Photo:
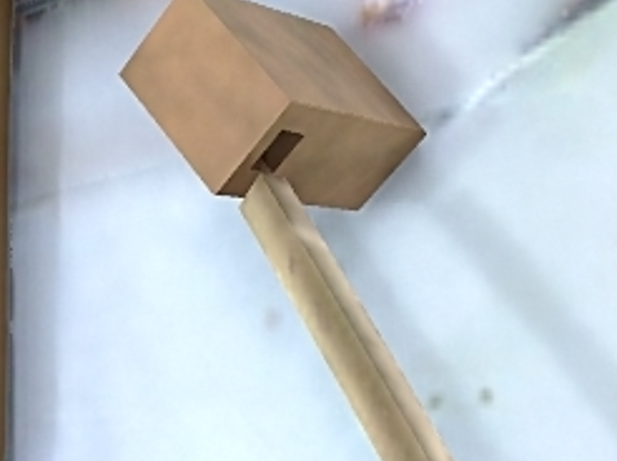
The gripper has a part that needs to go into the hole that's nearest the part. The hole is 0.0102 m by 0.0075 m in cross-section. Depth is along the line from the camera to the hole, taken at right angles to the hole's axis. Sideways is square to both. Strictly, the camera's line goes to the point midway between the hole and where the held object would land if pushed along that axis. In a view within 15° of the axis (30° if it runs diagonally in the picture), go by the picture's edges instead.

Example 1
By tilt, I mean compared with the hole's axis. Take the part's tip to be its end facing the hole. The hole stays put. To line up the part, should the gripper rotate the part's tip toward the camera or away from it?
Rotate the tip 7.9° toward the camera.
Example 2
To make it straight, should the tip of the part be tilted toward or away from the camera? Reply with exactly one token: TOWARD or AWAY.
TOWARD
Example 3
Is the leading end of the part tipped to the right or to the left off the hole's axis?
Right
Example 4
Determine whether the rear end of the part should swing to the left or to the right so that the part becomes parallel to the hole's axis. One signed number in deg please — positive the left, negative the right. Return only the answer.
-6.0
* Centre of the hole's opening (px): (277, 151)
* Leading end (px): (261, 191)
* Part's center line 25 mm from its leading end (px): (320, 292)
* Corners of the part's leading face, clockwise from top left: (260, 173), (285, 176), (262, 209), (236, 207)
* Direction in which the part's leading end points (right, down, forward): [-0.41, -0.83, 0.37]
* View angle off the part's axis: 54.2°
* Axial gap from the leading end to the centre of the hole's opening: 3.7 mm
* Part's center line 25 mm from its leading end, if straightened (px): (338, 290)
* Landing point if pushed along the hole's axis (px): (250, 178)
